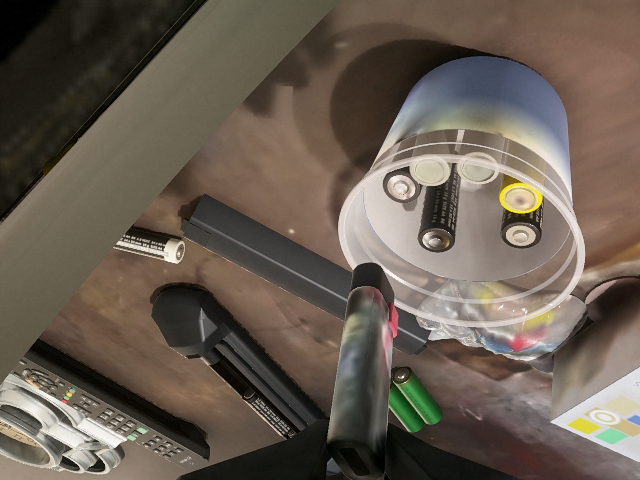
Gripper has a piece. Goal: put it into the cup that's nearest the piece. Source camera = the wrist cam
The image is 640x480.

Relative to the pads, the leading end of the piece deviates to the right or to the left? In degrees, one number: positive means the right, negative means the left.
5

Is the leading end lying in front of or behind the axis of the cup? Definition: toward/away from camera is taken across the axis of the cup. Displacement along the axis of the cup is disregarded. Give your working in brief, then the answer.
Leading end at (374, 282), cup at (453, 252)
Gap along the axis ≈ 35.2 mm
Pushed straight in, it lands at (400, 200)
Its miss has a component of 37.2 px toward the viewer
Scale that way ≈ 2.12 px/mm
Offset = 37.2 / 2.12 = 17.5 mm
Answer: in front

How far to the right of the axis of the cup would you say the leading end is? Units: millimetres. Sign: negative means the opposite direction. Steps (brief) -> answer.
Leading end at (374, 282), cup at (453, 252)
Gap along the axis ≈ 35.2 mm
Pushed straight in, it lands at (400, 200)
Its miss has a component of 65.3 px to the left
Scale that way ≈ 3.07 px/mm
Offset = 65.3 / 3.07 = 21.3 mm
Answer: -21.3

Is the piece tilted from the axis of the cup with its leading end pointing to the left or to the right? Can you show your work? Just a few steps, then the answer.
Leading end at (374, 282)
50 mm back along its center line: (358, 434)
If it were straight, that would be at (323, 442)
The difference has a component of 32.4 px to the right
At about 4.37 px/mm, that's 32.4 / 4.37 = 7.4 mm
Its tail end leans asin(7.4 / 50) = 9° that way, so its leading end points to the left
Answer: left

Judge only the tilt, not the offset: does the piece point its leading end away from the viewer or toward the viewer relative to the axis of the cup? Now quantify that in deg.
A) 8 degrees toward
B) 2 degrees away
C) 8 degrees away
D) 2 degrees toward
C

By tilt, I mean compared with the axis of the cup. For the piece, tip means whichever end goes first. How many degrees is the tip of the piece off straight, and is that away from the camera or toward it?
8°, away from the camera

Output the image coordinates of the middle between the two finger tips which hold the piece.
(353, 444)

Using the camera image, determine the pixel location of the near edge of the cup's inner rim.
(481, 167)

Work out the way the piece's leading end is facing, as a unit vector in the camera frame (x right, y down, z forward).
[0.14, -0.63, 0.76]

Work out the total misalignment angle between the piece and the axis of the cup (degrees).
12
